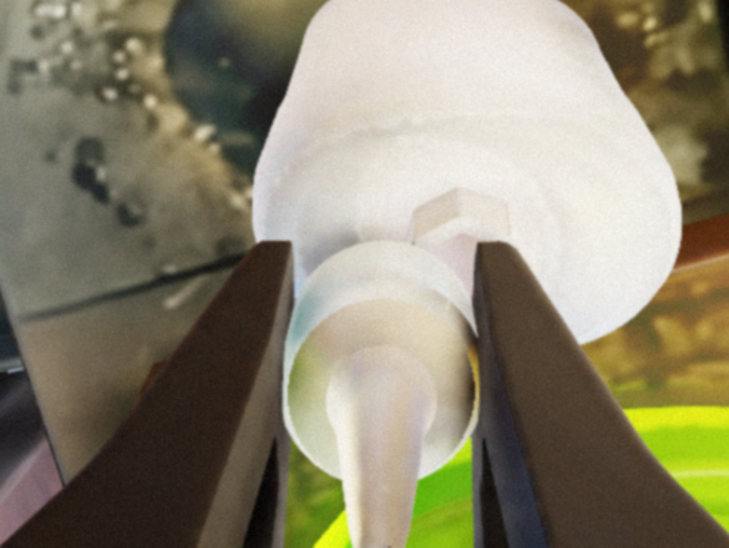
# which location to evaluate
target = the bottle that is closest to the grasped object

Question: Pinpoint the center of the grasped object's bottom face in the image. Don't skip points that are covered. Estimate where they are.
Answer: [382, 336]
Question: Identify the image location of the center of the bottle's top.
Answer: [466, 283]
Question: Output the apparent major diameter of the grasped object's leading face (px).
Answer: 193 px
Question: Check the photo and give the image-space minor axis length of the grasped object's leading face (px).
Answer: 188 px
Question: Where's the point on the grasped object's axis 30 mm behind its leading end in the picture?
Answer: [379, 517]
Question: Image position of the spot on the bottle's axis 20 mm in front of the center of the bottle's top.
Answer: [472, 398]
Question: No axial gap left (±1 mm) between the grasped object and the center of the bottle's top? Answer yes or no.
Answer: No
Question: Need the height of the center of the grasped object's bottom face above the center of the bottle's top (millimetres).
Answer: 5.7 mm
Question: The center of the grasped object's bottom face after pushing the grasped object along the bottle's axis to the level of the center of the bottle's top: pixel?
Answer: [385, 307]
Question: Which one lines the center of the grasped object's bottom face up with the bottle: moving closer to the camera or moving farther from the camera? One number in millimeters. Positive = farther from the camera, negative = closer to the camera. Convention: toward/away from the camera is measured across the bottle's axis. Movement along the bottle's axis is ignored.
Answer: -2.3
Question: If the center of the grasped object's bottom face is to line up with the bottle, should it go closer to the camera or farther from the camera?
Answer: Closer
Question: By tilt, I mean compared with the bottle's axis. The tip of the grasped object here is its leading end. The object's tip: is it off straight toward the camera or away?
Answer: Away, by 5°.
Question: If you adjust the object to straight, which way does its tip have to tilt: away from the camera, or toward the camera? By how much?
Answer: Toward the camera, 5 degrees
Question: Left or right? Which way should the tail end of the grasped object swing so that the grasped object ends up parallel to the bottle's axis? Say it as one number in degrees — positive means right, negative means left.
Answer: -2
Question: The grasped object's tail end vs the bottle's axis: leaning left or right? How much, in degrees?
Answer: Right, 2 degrees
